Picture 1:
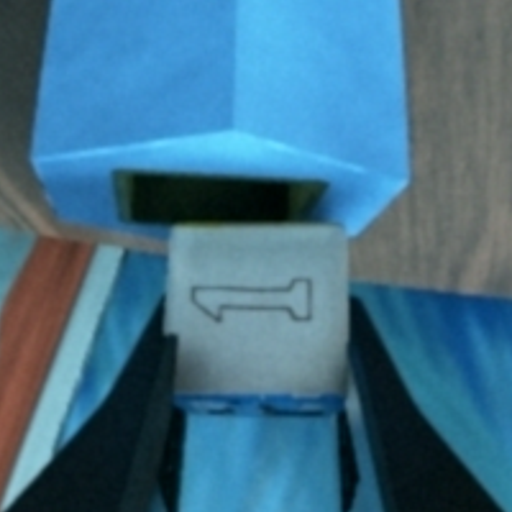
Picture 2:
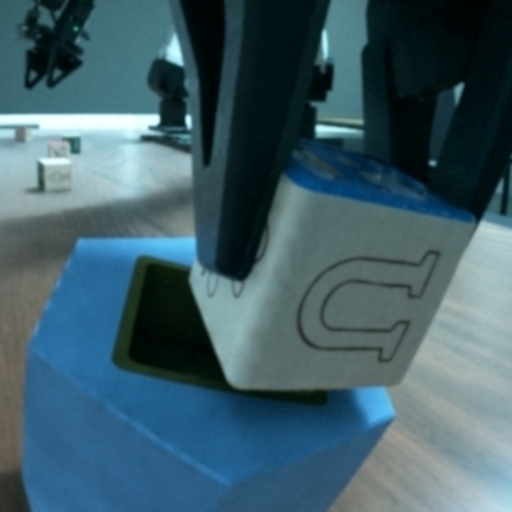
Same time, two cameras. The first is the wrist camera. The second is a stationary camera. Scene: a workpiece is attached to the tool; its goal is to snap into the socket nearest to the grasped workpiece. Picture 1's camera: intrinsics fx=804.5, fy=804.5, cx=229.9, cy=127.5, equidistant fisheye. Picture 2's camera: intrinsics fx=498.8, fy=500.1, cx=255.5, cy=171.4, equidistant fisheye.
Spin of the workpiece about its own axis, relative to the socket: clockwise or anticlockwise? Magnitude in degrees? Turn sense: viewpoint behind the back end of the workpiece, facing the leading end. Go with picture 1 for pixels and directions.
anticlockwise, 12.2°
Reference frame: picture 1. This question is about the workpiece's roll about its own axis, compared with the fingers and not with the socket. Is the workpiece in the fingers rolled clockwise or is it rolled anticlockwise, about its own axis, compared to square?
anticlockwise
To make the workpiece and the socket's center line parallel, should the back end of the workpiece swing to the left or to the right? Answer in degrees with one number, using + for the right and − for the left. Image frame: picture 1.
0.2
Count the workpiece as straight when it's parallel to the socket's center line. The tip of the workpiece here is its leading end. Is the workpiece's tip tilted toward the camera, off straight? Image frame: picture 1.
No.
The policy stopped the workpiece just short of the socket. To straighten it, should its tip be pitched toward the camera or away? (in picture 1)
Its tip should be pitched toward the camera.
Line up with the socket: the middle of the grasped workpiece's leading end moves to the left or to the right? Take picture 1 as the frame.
left
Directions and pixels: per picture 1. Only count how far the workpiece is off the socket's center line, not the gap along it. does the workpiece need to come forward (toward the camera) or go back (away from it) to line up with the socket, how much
forward, 8.1 mm
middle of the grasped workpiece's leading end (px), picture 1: [264, 247]
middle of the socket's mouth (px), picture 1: [214, 204]
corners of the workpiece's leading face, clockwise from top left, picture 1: [168, 221], [346, 219], [344, 269], [197, 269]
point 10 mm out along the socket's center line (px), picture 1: [212, 259]
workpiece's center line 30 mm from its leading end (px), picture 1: [260, 407]
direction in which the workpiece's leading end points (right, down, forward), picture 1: [0.04, -0.90, 0.43]
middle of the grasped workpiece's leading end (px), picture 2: [288, 334]
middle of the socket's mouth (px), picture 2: [221, 323]
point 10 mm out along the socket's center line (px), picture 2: [237, 279]
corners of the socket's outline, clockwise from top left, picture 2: [147, 261], [289, 294], [315, 396], [126, 360]
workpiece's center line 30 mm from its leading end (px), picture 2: [350, 169]
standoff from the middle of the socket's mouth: 5.8 mm
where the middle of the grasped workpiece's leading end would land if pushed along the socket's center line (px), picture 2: [277, 359]
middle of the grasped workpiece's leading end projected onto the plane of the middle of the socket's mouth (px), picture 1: [264, 218]
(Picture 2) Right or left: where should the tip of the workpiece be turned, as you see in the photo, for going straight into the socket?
left
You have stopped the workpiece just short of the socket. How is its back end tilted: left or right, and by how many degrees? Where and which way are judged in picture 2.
Left, 1.8°
